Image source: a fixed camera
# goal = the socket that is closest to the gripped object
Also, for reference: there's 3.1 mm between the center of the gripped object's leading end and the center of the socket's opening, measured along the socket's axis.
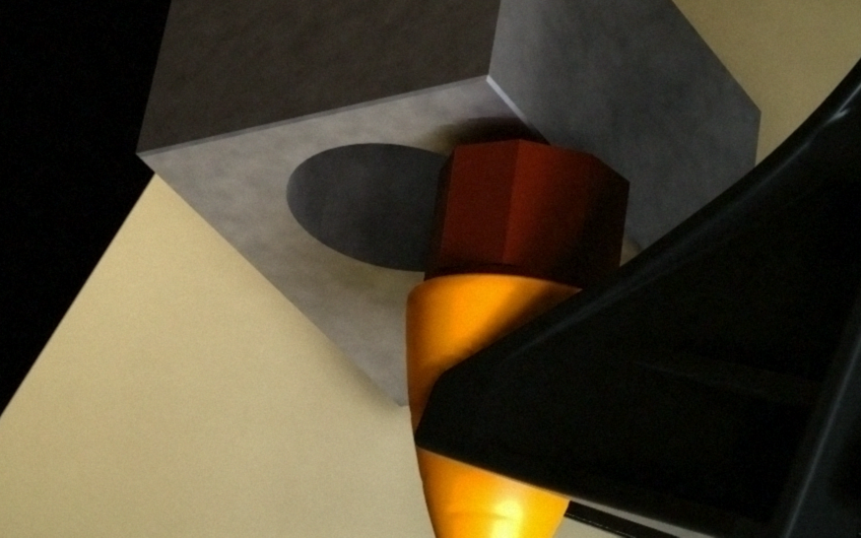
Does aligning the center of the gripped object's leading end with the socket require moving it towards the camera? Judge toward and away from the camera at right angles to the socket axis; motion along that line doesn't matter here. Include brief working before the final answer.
Leading end at [534, 173], socket at [399, 209]
Gap along the axis ≈ 3.1 mm
Pushed straight in, it lands at [537, 157]
Its miss has a component of 73.8 px towards the camera
Scale that way ≈ 3.24 px/mm
Offset = 73.8 / 3.24 = 22.8 mm
Answer: no
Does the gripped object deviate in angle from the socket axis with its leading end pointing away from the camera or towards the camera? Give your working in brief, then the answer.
If it were straight, the gripped object would be seen about 57° from end-on
It's seen about 70° from end-on
Its rear end leans 70 - 57 = 13° away from the camera, so its leading end points towards the camera
Answer: towards
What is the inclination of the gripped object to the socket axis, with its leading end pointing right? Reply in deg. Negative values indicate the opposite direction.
-2
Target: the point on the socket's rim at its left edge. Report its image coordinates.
[286, 189]
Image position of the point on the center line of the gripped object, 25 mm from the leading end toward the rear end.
[516, 317]
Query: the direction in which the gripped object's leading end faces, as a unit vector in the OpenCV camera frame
[0.13, -0.94, 0.31]
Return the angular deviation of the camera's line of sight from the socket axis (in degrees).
58
